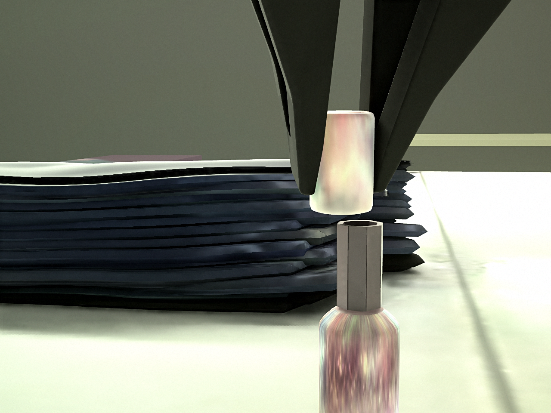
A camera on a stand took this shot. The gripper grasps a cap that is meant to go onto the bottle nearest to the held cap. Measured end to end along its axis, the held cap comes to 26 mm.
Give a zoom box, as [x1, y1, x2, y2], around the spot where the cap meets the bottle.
[250, 50, 460, 260]
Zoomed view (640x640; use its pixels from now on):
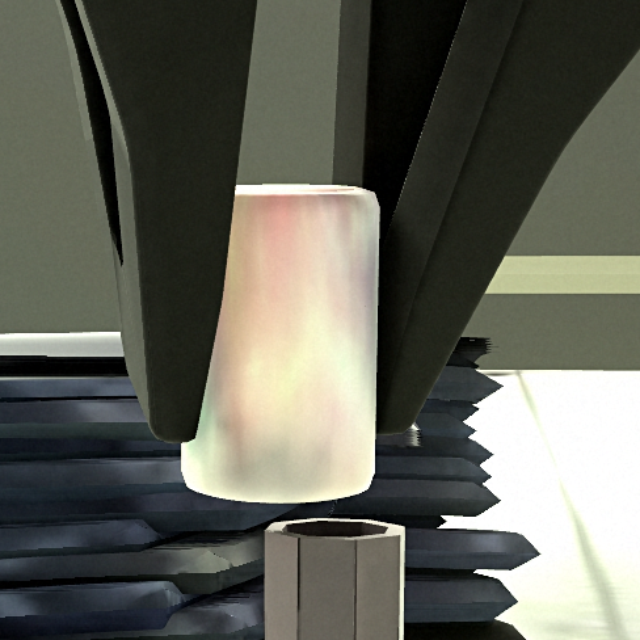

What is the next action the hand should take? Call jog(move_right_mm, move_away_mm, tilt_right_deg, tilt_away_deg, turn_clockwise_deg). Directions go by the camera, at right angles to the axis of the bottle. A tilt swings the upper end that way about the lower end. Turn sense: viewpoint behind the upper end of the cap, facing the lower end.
jog(5.1, 2.8, 0, 3, 0)
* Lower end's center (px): (277, 487)
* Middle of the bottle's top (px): (335, 528)
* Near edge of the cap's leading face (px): (275, 506)
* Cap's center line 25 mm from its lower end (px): (280, 199)
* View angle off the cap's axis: 79°
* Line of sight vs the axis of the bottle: 81°
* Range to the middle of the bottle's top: 18.2 cm
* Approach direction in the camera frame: [0.01, 0.99, 0.13]
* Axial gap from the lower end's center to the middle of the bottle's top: 4 mm
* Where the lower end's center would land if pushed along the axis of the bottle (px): (277, 532)
